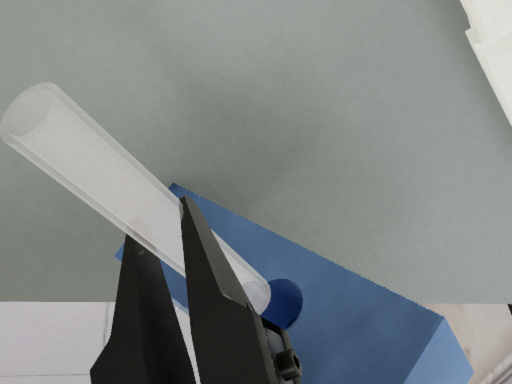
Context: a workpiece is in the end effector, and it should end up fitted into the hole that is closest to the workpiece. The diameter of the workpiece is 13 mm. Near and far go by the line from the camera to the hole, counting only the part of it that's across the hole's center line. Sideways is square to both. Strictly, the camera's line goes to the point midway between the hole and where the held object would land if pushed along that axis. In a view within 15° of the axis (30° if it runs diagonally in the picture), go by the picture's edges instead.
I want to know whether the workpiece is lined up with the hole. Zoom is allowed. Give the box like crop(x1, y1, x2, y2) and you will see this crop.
crop(200, 254, 330, 384)
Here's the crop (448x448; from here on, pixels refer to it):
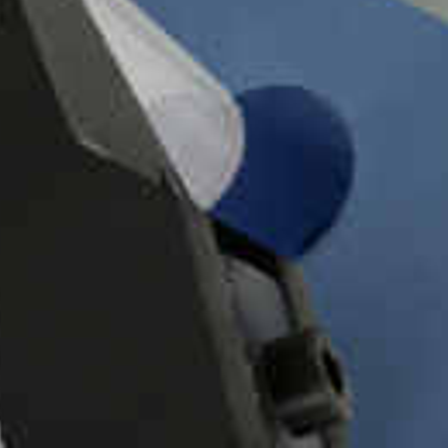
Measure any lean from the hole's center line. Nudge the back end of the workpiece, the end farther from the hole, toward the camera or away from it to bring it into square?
Away from it
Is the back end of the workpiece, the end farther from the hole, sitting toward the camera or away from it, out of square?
Toward the camera
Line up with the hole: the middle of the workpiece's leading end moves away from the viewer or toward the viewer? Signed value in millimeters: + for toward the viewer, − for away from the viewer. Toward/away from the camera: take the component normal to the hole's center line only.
-0.3
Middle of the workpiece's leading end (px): (172, 148)
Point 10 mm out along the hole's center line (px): (208, 125)
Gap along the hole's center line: 11.6 mm
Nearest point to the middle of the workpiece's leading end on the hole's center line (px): (200, 116)
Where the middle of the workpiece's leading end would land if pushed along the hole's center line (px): (232, 208)
